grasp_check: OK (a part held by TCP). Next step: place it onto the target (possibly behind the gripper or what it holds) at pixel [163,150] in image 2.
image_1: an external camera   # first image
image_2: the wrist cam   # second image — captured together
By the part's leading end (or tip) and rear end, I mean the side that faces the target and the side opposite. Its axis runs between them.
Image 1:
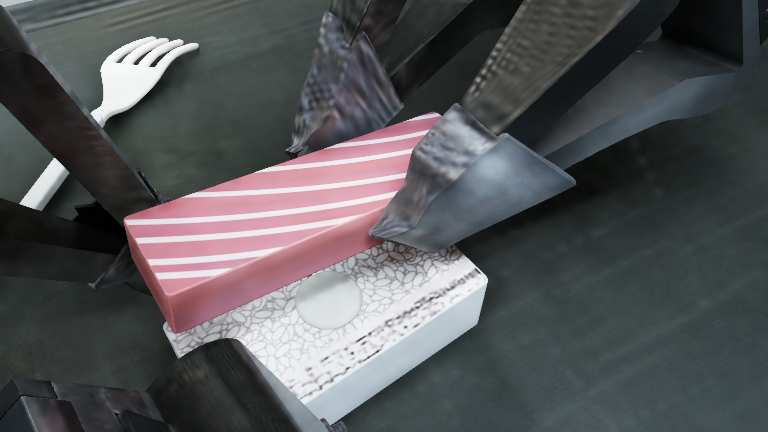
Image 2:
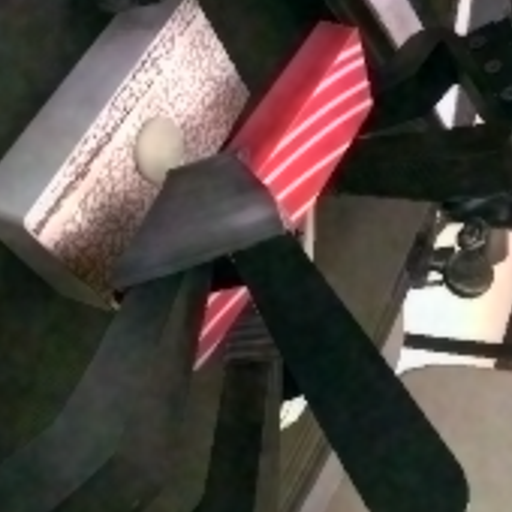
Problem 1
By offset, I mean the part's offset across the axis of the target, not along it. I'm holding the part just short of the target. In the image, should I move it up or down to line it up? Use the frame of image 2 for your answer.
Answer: up
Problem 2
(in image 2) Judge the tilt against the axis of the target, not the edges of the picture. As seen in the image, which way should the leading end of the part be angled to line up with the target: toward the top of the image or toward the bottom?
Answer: bottom
